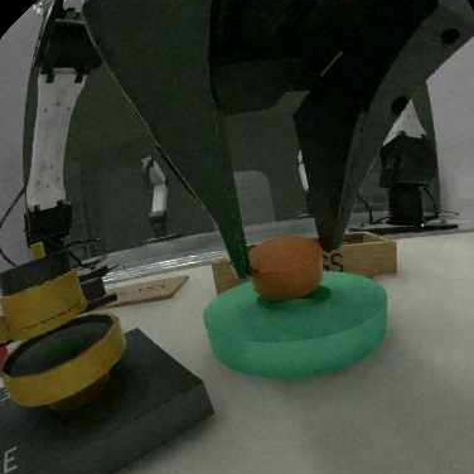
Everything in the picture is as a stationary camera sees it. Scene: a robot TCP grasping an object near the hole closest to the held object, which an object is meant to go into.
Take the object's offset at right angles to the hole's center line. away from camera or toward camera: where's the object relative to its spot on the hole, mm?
away from camera, 5.3 mm

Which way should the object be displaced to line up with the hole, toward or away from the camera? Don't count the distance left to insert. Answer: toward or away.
toward

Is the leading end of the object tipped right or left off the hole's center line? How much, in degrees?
Right, 1.9 deg

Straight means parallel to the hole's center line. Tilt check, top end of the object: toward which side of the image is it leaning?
Left

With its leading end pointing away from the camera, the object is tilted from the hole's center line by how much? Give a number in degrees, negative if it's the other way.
17.7

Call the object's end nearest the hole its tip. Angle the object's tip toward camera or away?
toward

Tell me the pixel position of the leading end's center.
(287, 277)

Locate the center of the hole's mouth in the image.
(293, 295)

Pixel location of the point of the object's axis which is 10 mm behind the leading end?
(284, 260)

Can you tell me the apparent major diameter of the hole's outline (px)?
76 px

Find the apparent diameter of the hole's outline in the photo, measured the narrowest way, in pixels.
25 px

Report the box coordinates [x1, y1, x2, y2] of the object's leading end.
[252, 259, 323, 300]

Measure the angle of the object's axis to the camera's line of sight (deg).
56.9 deg

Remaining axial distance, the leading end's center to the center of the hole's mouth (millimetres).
7.8 mm

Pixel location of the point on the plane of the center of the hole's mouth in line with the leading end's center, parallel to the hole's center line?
(289, 292)

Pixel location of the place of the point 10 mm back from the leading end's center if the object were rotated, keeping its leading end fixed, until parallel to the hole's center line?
(284, 258)
